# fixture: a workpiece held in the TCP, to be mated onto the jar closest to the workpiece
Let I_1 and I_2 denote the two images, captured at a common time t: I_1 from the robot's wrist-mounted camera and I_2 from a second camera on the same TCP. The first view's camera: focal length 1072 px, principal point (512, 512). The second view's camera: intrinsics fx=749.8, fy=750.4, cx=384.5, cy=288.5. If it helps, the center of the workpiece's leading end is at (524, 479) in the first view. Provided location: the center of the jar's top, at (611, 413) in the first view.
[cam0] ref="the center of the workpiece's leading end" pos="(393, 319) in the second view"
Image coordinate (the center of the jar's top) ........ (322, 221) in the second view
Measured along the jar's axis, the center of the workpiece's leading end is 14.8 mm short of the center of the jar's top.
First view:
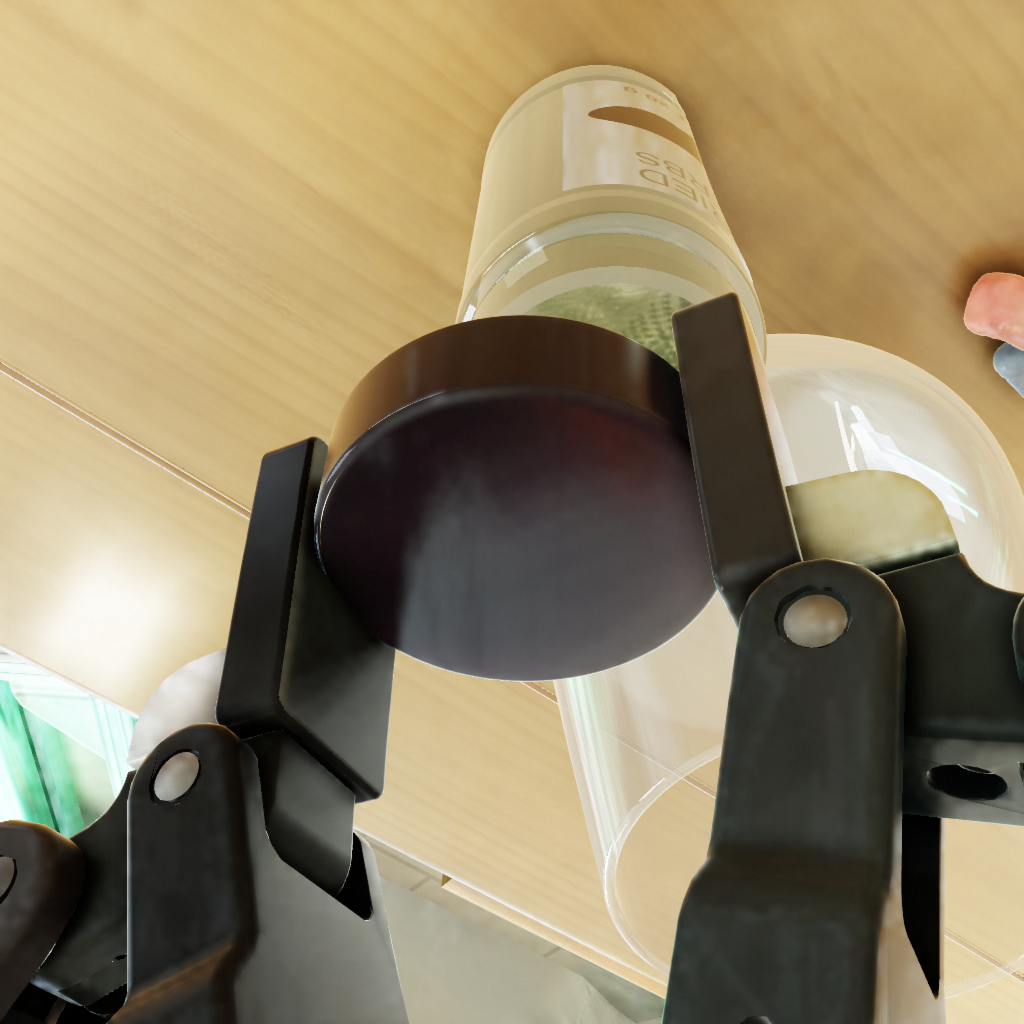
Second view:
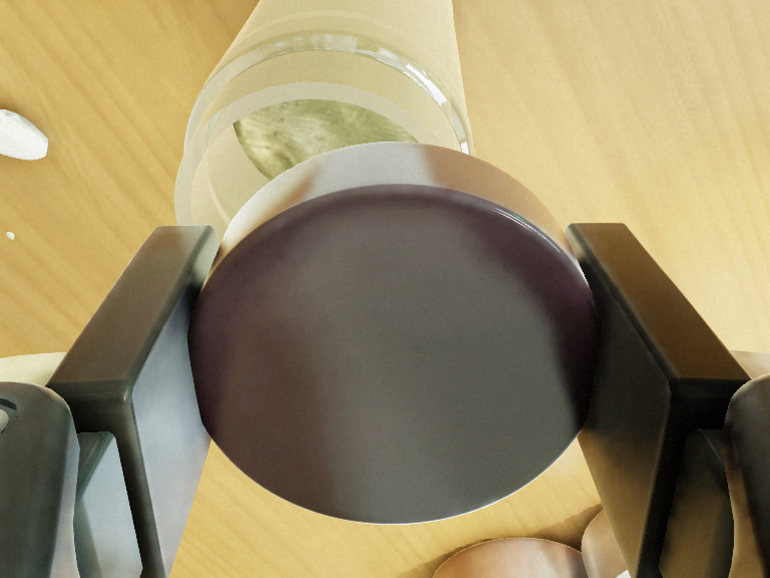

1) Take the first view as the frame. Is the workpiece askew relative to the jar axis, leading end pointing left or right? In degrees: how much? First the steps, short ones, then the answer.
Leading end at (524, 479)
10 mm back along its center line: (523, 542)
If it were straight, that would be at (521, 532)
The difference has a component of 1.1 px right
At about 9.43 px/mm, that's 1.1 / 9.43 = 0.1 mm
Its back end leans asin(0.1 / 10) = 1° that way, so its leading end points left
So: 1° left
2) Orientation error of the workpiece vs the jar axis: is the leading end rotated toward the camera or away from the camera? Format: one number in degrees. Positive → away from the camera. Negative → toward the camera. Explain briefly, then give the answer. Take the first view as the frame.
If it were straight, the workpiece would be seen about 34° from end-on
It's seen about 42° from end-on
Its back end leans 42 - 34 = 8° away from the camera, so its leading end points toward the camera
So: -8
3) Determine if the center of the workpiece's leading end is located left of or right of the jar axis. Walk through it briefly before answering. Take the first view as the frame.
Leading end at (524, 479), jar at (611, 413)
Gap along the axis ≈ 14.8 mm
Pushed straight on, it lands at (527, 412)
Its miss has a component of 83.7 px left
Scale that way ≈ 8.08 px/mm
Offset = 83.7 / 8.08 = 10.4 mm
So: left
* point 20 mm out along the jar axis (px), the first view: (618, 507)
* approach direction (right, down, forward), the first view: [0.04, -0.59, 0.81]
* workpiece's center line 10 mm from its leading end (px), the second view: (395, 369)
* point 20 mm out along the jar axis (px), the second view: (305, 321)
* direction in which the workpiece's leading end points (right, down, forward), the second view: [-0.01, -0.51, 0.86]
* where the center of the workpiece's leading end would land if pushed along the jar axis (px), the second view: (394, 247)
